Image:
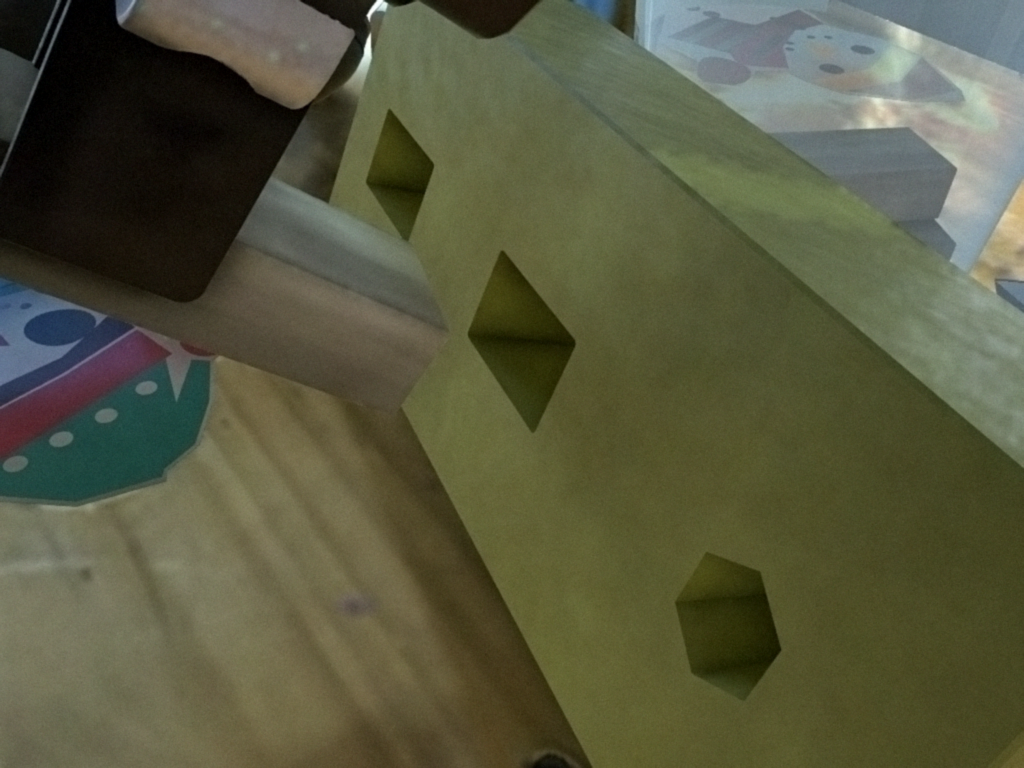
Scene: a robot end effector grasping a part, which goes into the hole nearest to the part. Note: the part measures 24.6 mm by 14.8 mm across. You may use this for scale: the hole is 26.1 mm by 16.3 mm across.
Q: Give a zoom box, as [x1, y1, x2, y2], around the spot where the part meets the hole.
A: [80, 60, 670, 650]
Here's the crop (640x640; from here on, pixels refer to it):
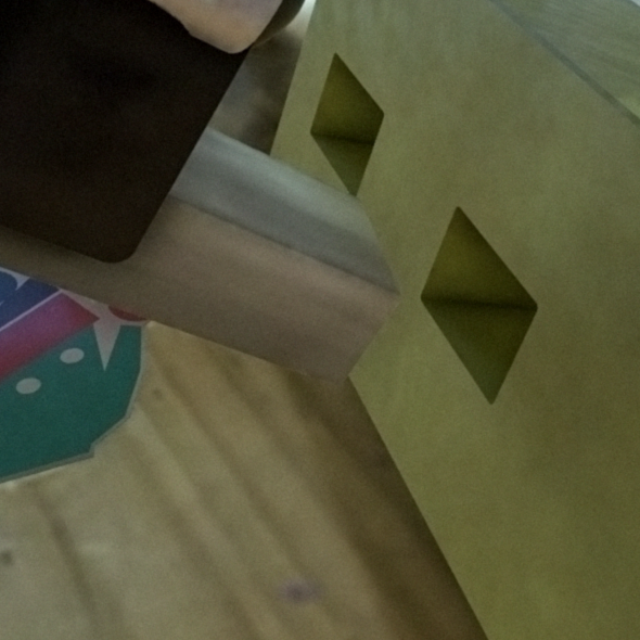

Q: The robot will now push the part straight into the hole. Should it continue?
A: No. Tilt the part's rear end 15° toward the bottom of the picture, pivoting on its leading end. Then slide it straight in.

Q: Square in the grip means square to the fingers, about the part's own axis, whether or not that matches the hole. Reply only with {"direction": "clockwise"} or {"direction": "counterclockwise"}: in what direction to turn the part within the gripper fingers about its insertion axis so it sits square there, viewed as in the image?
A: {"direction": "clockwise"}

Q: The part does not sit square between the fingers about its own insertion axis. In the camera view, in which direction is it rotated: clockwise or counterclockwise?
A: Counterclockwise

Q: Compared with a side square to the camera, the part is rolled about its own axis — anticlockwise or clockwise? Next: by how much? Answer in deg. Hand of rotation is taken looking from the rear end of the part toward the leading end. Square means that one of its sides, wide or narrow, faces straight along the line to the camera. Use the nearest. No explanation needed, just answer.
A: 25° clockwise

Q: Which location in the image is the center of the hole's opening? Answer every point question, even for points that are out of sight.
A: [473, 301]

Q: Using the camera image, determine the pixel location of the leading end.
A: [351, 289]

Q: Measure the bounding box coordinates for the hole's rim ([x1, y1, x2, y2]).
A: [419, 204, 539, 407]

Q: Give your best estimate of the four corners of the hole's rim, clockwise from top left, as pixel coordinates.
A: [457, 204], [539, 306], [491, 407], [419, 298]

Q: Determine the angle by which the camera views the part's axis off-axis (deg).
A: 64

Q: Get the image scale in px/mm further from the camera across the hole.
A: 3.9

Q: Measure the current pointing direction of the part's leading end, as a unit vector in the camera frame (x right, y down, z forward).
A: [0.78, 0.32, 0.54]

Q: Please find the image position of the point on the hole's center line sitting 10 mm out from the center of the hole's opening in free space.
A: [411, 295]

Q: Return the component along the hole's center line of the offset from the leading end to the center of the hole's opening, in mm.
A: 19

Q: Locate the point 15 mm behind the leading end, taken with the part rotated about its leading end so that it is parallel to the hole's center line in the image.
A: [240, 278]

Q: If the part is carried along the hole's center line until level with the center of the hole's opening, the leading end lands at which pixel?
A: [473, 300]

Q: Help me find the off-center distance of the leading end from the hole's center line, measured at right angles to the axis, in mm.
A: 0
